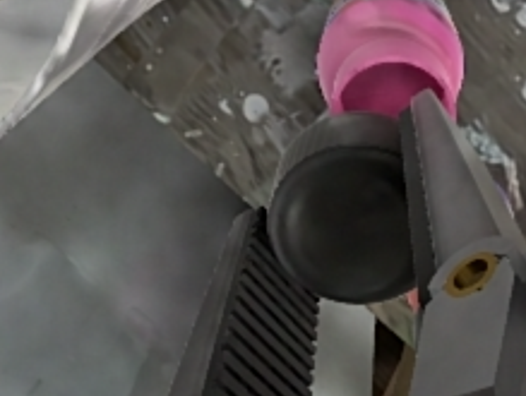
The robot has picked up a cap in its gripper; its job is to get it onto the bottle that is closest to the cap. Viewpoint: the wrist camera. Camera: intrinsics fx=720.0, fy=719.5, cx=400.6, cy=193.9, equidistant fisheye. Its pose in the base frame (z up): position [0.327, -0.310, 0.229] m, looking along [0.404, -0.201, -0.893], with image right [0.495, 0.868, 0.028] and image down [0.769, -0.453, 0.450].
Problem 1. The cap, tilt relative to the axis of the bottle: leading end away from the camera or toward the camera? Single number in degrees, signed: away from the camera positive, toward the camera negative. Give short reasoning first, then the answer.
If it were straight, the cap would be seen about 26° from end-on
It's seen about 27° from end-on
Its rear end leans 27 - 26 = 1° away from the camera, so its leading end points toward the camera
=> -1

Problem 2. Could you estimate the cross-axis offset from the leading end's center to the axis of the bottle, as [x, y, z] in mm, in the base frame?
[-5.6, 11.4, 0.0]

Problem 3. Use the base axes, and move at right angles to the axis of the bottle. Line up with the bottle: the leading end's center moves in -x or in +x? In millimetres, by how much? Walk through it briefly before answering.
Move right ≈ 6.9 mm, along [0.51, 0.86, 0.00]
Move away from the camera ≈ -10.6 mm, along [0.86, -0.51, 0.00]
x: 6.9 × 0.51 + -10.6 × 0.86 = -5.6 mm
=> -x, 5.6 mm

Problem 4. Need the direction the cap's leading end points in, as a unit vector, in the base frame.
[-0.02, 0.00, -1.00]

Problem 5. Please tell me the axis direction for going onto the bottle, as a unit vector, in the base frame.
[0.00, 0.00, -1.00]

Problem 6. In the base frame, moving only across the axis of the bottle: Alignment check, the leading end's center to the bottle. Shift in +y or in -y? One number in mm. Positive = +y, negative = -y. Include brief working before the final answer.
Move right ≈ 6.9 mm, along [0.51, 0.86, 0.00]
Move away from the camera ≈ -10.6 mm, along [0.86, -0.51, 0.00]
y: 6.9 × 0.86 + -10.6 × -0.51 = 11.3 mm
=> 11.3

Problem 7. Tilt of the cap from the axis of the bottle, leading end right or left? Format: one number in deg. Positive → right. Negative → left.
-1

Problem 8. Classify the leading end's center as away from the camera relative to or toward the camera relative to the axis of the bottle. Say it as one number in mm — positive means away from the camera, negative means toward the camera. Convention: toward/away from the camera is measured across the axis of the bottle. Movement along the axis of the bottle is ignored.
10.6

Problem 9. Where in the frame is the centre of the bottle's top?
(393, 117)

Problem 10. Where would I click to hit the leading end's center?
(360, 190)

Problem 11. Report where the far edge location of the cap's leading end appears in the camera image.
(361, 262)

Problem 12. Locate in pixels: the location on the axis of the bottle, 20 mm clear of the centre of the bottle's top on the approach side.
(395, 153)

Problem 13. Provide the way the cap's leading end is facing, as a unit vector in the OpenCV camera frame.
[-0.04, -0.46, 0.89]

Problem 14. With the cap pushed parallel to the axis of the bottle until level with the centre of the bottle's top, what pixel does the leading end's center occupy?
(361, 160)
